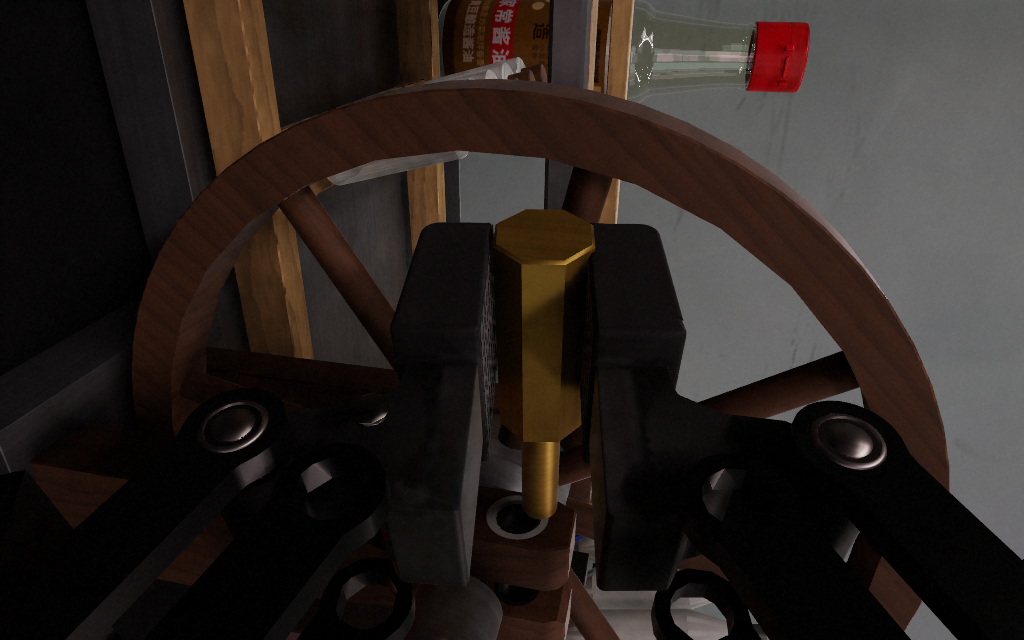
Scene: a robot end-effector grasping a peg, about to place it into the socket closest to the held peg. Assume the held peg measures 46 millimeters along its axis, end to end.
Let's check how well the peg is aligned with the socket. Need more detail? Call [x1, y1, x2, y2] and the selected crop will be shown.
[420, 290, 710, 580]
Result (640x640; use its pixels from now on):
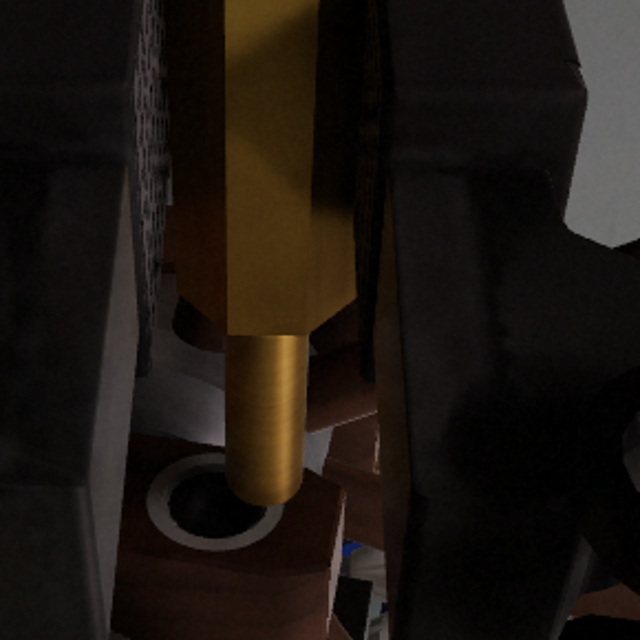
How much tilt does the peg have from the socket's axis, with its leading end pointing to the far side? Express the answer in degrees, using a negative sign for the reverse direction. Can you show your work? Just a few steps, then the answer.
If it were straight, the peg would be seen about 48° from end-on
It's seen about 35° from end-on
Its tail end leans 48 - 35 = 13° to the near side, so its leading end points to the far side
So: 13
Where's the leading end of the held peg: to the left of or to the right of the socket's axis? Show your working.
Leading end at (264, 481), socket at (215, 501)
Gap along the axis ≈ 1.9 mm
Pushed straight in, it lands at (264, 504)
Its miss has a component of 48.9 px right
Scale that way ≈ 15.28 px/mm
Offset = 48.9 / 15.28 = 3.2 mm
So: Right
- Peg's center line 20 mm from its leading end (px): (267, 270)
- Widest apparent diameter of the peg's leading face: 77 px
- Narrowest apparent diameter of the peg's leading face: 65 px
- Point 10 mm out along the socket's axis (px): (212, 378)
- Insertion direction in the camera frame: [0.02, 0.90, 0.44]
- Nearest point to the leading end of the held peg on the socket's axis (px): (214, 478)
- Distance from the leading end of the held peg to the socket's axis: 3.2 mm
